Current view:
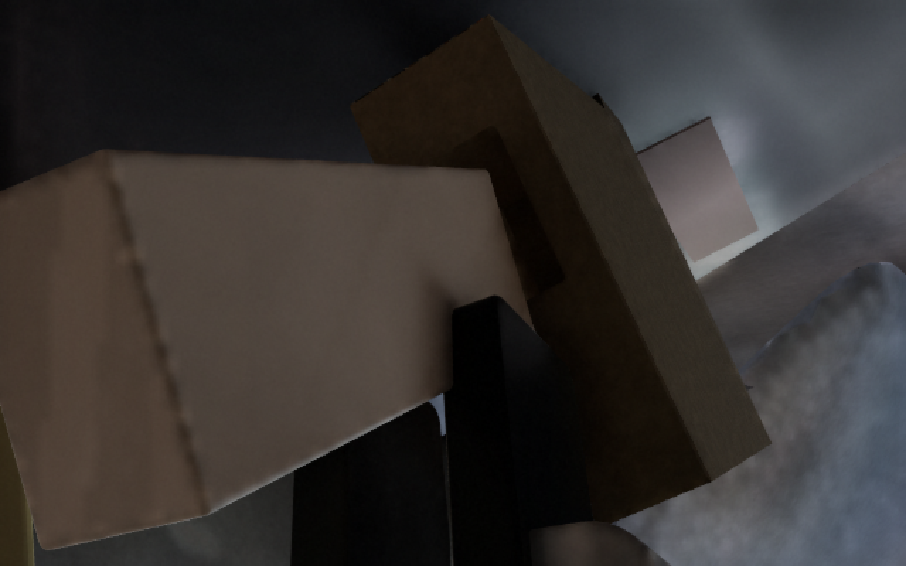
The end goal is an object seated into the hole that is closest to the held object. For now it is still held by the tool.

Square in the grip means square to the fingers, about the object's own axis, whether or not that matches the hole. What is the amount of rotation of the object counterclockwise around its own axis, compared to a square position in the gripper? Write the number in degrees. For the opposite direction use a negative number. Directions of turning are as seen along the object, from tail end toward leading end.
-3.0
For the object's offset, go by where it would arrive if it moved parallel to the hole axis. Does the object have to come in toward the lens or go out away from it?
out
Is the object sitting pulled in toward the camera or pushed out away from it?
Pulled in toward the camera, 2 mm.
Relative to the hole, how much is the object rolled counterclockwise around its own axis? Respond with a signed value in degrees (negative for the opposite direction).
-11.5
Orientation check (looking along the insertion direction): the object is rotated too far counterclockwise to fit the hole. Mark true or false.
False
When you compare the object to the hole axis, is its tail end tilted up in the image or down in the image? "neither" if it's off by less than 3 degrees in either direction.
down
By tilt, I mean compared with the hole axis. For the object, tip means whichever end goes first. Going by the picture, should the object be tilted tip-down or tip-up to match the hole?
tip-down
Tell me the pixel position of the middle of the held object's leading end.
(464, 270)
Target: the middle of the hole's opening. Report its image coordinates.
(484, 225)
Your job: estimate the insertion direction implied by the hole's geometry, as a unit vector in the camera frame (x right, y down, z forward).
[0.42, 0.07, 0.91]
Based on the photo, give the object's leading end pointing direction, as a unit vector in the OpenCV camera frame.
[0.36, -0.09, 0.93]
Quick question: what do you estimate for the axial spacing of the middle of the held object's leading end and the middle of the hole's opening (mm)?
6 mm
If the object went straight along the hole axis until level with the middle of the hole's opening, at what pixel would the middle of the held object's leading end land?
(483, 274)
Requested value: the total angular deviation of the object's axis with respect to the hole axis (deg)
9.6 degrees
